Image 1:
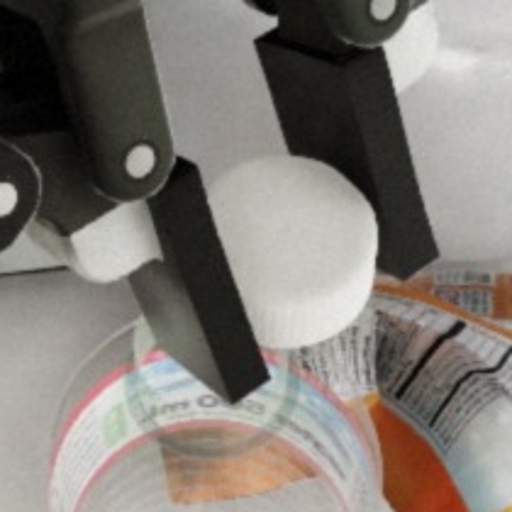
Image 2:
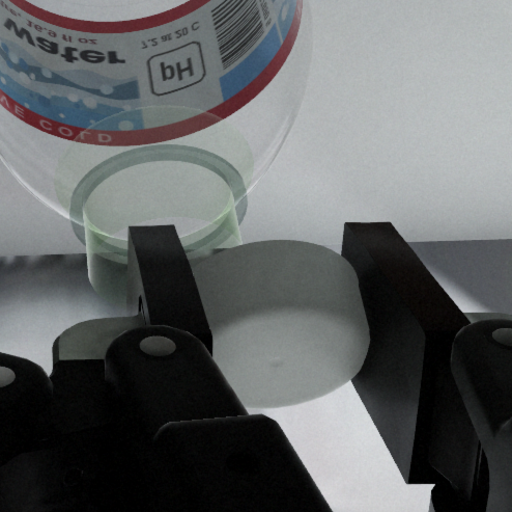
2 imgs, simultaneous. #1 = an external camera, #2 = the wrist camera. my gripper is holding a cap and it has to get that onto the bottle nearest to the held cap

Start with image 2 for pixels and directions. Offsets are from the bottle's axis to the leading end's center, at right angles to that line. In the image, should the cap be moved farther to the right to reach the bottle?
No

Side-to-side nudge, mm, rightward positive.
-13.7 mm

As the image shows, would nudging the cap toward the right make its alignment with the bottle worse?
Yes
